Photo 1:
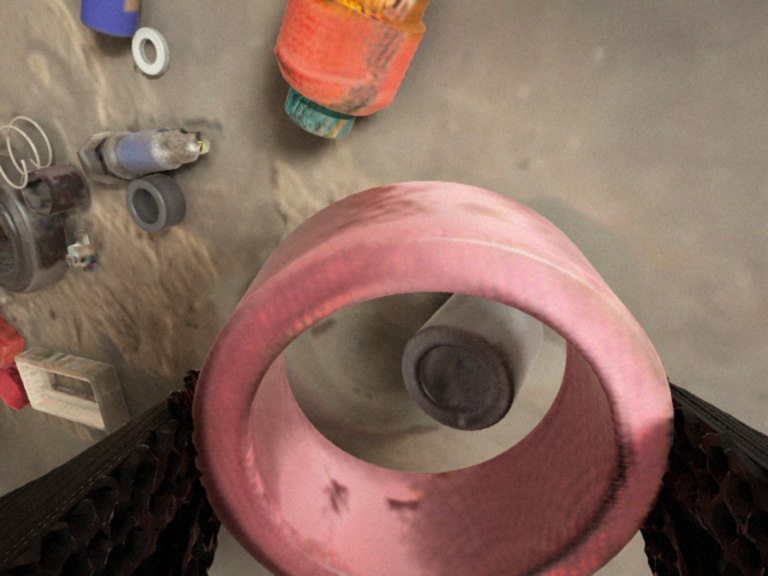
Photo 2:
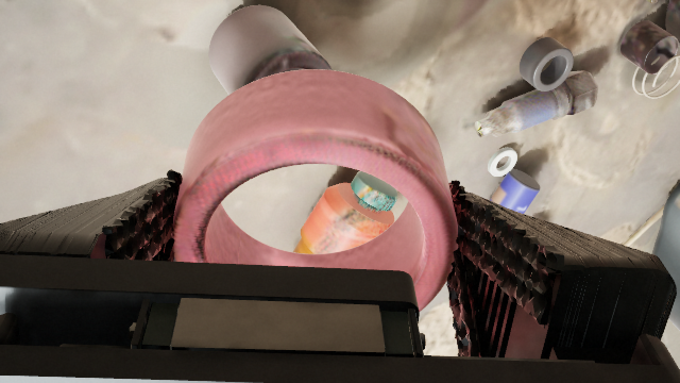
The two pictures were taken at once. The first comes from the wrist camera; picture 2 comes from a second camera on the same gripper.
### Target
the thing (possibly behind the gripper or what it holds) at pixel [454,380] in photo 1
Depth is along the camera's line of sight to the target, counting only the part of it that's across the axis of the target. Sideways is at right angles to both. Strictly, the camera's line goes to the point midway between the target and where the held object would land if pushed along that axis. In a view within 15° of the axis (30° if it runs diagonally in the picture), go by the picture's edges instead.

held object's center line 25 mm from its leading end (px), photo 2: [315, 242]
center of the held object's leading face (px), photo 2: [314, 180]
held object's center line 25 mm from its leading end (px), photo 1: [426, 444]
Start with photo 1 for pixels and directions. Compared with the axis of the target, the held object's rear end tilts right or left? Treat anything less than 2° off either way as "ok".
right
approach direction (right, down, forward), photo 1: [0.46, -0.36, 0.81]
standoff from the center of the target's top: 18.8 mm
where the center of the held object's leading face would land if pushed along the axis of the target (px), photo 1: [457, 320]
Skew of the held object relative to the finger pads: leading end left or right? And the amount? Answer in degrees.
right, 0.1°
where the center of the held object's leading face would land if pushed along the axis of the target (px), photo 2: [287, 142]
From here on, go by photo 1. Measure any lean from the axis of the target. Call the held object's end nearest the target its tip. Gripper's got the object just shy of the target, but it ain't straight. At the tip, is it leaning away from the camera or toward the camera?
Away
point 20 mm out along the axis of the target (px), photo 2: [322, 135]
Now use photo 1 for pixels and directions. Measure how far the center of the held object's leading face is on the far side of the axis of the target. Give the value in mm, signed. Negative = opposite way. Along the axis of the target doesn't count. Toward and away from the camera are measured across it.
-13.6
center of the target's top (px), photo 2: [290, 96]
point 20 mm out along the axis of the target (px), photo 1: [418, 429]
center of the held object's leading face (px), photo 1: [423, 360]
